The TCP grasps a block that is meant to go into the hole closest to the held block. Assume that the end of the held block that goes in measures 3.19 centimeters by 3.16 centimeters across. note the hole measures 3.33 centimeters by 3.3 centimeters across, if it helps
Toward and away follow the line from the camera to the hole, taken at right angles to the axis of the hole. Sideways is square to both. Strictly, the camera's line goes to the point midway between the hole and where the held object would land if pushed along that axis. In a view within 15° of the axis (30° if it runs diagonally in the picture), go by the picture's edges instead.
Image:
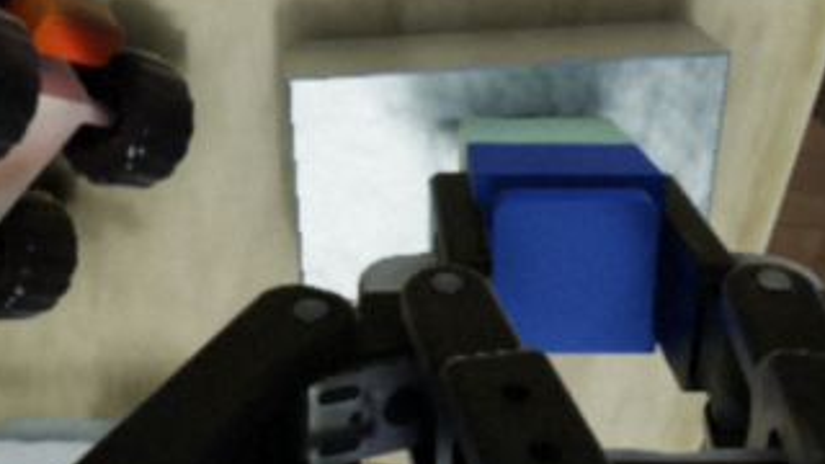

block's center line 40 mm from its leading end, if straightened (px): (593, 301)
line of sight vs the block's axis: 19 deg
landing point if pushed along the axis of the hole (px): (524, 175)
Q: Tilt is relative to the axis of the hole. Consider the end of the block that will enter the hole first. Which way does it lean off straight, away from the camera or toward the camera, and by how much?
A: Away from the camera, 12°
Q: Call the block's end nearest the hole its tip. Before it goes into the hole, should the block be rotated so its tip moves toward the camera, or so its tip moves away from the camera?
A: It should be rotated so its tip moves toward the camera.
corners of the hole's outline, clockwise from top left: (427, 120), (583, 110), (574, 246), (428, 258)
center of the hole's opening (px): (504, 186)
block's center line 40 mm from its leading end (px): (569, 263)
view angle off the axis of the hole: 30 deg
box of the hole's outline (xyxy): [427, 110, 583, 258]
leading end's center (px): (533, 191)
